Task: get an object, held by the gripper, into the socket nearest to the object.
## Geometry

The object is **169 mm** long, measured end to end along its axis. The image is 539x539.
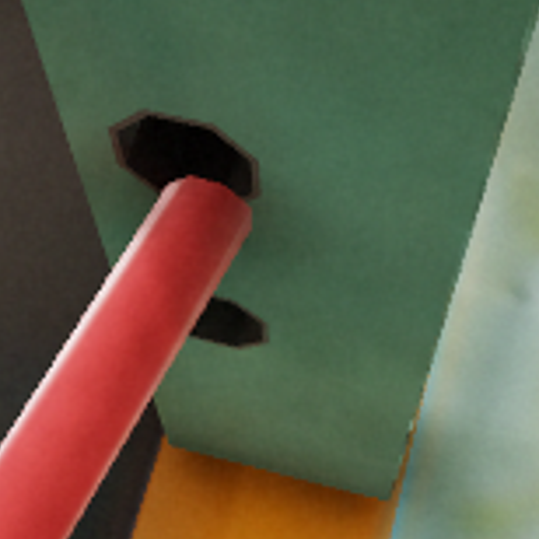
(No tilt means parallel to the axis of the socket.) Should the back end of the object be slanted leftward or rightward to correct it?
It should be slanted rightward.

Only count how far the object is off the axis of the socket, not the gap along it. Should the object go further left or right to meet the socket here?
left

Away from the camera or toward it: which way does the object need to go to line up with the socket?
toward

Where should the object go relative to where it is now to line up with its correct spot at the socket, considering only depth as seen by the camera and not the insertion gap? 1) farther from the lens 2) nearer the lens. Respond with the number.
2
